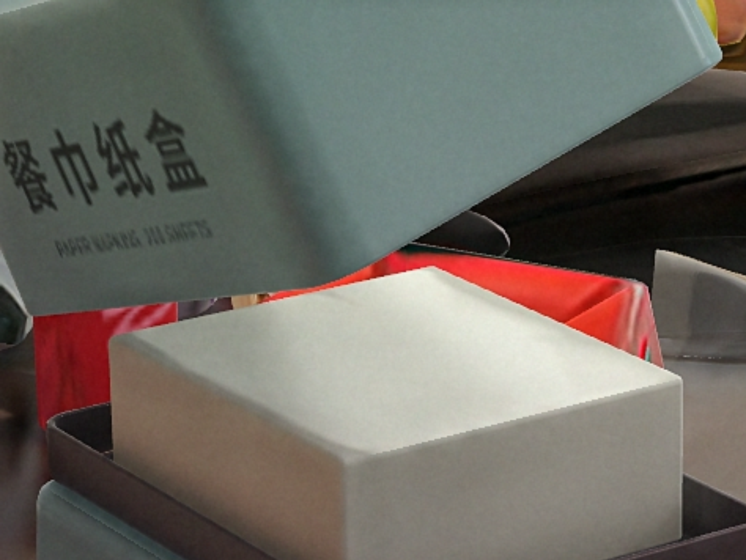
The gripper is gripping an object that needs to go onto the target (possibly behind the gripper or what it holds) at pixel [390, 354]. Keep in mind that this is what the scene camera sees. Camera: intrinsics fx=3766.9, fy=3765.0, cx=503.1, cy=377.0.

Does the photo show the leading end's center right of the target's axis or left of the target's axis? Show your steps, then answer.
Leading end at [361, 191], target at [390, 354]
Gap along the axis ≈ 40.3 mm
Pushed straight on, it lands at [364, 360]
Its miss has a component of 26.6 px left
Scale that way ≈ 4.38 px/mm
Offset = 26.6 / 4.38 = 6.1 mm
Answer: left
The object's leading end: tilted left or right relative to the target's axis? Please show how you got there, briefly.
Leading end at [361, 191]
30 mm back along its center line: [304, 70]
If it were straight, that would be at [358, 61]
The difference has a component of 54.0 px left
At about 4.51 px/mm, that's 54.0 / 4.51 = 12.0 mm
Its top leans asin(12.0 / 30) = 24° that way, so its leading end points right
Answer: right
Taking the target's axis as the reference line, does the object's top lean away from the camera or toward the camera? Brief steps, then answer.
If it were straight, the object would be seen about 73° from end-on
It's seen about 81° from end-on
Its top leans 81 - 73 = 8° away from the camera, so its leading end points toward the camera
Answer: away
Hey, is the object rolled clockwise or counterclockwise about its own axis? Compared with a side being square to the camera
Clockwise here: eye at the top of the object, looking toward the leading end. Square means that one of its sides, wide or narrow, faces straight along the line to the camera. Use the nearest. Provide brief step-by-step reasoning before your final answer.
Across its leading end, its midline runs from [160, 304] to [549, 84]
Square to the camera, that would run from [133, 297] to [588, 85]
So it's rolled about 27° counterclockwise
Answer: counterclockwise
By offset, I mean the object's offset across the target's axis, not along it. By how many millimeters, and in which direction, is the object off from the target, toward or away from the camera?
3.9 mm toward the camera
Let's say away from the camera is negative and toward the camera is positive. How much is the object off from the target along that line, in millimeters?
+3.9 mm
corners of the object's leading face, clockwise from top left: [14, 319], [383, 114], [744, 49], [333, 287]
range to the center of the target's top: 86.3 cm
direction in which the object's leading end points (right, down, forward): [0.41, 0.89, 0.21]
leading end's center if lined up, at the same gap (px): [387, 186]
